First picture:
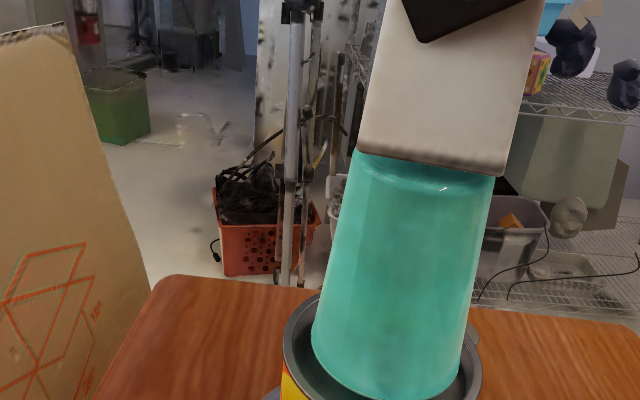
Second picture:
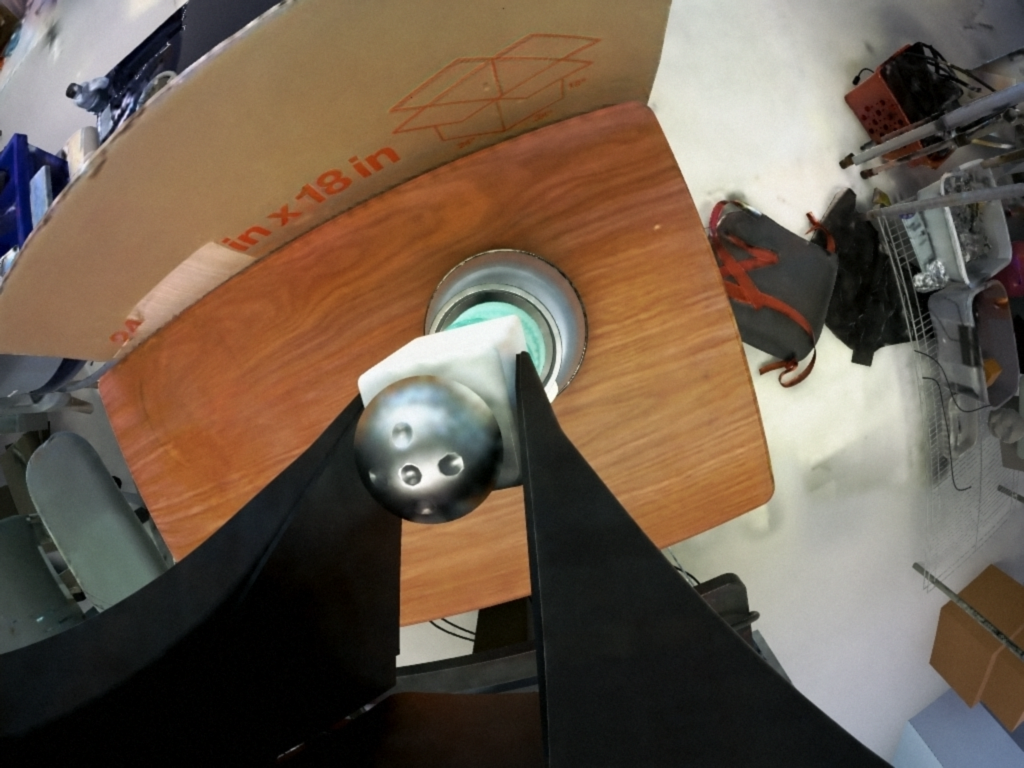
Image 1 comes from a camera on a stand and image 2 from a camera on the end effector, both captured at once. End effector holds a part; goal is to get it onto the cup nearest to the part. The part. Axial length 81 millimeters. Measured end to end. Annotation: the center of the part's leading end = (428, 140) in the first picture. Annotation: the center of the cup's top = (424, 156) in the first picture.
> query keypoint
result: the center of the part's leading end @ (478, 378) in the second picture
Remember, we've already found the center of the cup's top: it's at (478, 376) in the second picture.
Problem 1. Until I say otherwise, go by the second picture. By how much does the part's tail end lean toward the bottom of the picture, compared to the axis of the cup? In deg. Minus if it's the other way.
1
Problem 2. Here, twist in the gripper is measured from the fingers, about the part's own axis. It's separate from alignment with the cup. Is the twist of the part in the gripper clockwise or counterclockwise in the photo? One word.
counterclockwise
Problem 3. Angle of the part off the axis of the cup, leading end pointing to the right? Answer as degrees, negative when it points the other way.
1
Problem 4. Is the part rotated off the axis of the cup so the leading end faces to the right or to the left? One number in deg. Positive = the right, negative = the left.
1
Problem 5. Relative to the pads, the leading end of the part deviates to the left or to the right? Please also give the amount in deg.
0°
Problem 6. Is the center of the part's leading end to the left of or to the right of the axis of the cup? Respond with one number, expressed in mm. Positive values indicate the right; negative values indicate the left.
0
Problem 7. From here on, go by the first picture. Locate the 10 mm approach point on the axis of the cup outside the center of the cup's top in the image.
(431, 121)
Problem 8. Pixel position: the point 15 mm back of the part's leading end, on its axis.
(440, 84)
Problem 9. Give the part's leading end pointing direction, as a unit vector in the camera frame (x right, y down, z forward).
[-0.11, 0.87, 0.48]
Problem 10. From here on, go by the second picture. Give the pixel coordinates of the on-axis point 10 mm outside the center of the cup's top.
(475, 381)
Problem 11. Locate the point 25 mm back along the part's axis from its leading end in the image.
(466, 395)
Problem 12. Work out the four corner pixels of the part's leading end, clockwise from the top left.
(413, 338), (519, 313), (543, 419), (440, 440)
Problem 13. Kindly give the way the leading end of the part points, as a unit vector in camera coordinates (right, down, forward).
[0.05, -0.19, 0.98]
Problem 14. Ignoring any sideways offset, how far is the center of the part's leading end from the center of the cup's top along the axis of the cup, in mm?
5 mm
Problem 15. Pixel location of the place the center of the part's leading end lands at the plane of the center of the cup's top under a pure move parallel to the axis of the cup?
(479, 376)
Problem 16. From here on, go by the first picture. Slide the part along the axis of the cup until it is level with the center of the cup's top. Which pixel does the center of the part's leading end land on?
(424, 156)
